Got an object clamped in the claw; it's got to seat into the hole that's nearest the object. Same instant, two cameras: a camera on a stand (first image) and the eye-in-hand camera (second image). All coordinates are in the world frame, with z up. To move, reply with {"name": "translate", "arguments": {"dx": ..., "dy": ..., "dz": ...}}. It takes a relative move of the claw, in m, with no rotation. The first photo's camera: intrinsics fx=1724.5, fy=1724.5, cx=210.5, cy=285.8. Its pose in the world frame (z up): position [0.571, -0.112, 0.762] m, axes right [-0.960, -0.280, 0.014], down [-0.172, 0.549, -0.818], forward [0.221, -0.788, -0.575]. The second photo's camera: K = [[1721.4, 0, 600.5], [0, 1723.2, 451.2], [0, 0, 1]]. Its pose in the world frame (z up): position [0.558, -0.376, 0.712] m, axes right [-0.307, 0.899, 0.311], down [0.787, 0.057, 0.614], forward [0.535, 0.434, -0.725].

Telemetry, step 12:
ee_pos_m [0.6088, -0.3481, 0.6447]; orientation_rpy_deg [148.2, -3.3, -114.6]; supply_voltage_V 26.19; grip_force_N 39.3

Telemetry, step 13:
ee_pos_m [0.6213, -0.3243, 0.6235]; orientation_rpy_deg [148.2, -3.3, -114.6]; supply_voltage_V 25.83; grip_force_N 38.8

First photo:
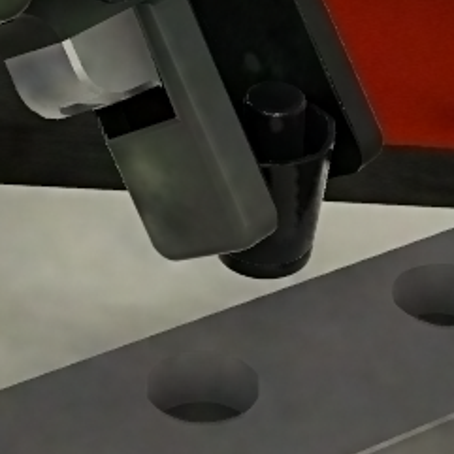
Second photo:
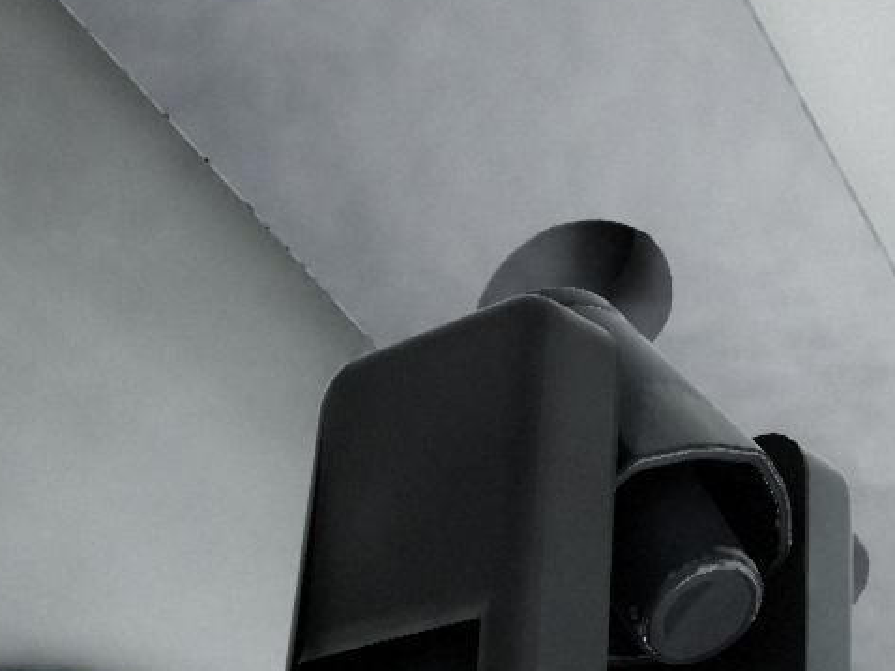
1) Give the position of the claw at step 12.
[0.6088, -0.3481, 0.6447]

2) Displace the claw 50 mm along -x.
{"name": "translate", "arguments": {"dx": -0.0500, "dy": 0.0000, "dz": 0.0000}}

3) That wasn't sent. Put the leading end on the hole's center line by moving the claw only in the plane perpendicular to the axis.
{"name": "translate", "arguments": {"dx": 0.0060, "dy": 0.0115, "dz": 0.0000}}
